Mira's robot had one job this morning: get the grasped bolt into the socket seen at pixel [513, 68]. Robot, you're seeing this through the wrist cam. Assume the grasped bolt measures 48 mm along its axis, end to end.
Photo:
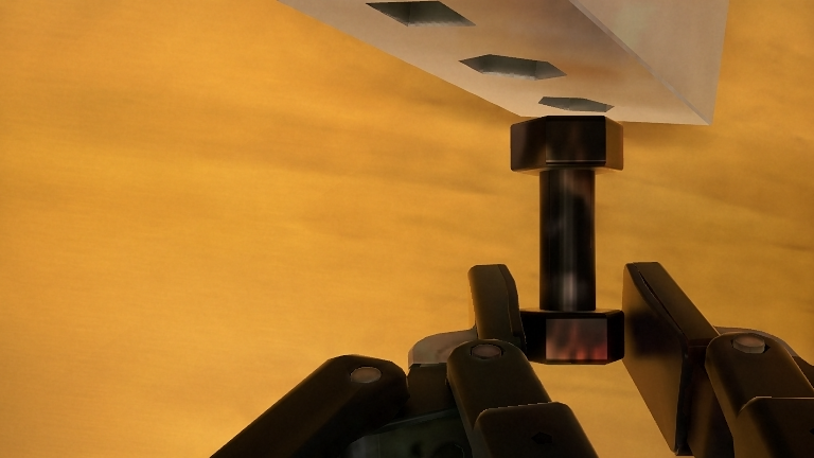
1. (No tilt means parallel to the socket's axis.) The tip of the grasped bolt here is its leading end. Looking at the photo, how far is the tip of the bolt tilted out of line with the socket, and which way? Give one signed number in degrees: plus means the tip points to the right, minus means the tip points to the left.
-8°
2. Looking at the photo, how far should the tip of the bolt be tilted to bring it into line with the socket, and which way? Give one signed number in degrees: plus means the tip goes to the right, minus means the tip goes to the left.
8°
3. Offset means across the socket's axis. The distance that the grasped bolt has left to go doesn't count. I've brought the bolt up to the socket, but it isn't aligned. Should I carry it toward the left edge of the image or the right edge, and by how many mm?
The left edge, 12.3 mm
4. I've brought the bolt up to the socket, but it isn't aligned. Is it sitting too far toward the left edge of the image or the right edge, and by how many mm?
The right edge, 12.3 mm
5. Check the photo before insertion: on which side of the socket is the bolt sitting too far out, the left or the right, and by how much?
The right, 12.3 mm
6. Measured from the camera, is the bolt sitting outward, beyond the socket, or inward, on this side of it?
Inward
